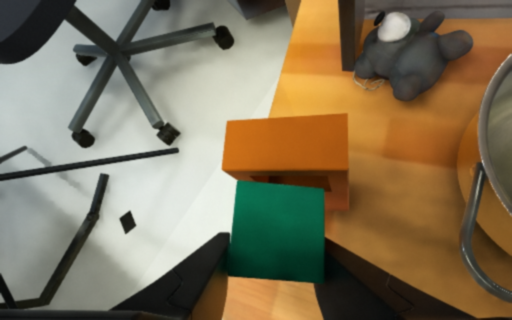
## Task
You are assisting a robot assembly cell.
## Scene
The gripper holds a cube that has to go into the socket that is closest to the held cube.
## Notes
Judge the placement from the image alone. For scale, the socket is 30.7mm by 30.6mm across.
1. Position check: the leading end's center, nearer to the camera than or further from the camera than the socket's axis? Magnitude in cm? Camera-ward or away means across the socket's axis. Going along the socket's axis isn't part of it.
1.59 cm nearer
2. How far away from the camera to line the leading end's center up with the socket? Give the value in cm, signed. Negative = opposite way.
1.59
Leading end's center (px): [274, 193]
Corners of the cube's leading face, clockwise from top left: [237, 179], [325, 188], [303, 204], [235, 197]
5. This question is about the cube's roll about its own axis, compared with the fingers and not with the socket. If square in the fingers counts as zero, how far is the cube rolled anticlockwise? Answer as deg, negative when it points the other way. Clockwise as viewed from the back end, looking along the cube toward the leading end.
-2.4
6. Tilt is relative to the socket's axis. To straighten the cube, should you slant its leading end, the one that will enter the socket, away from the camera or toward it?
toward
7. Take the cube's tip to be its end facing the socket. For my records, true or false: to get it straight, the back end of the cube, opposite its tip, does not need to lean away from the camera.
False
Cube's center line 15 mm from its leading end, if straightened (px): [272, 234]
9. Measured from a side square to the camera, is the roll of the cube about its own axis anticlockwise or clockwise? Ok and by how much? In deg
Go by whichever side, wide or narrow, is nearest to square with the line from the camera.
8.0° clockwise
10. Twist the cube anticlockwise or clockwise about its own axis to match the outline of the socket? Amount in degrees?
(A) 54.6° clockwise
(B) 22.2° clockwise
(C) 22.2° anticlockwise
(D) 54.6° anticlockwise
C
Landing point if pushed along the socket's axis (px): [275, 174]
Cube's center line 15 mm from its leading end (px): [272, 234]
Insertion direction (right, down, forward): [0.07, -0.96, 0.29]
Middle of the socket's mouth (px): [293, 184]
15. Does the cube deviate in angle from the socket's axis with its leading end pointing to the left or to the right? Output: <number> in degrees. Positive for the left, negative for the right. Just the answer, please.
0.1
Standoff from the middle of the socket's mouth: 0.73 cm
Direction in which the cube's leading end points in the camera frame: [0.08, -0.94, 0.33]
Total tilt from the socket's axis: 3.0°
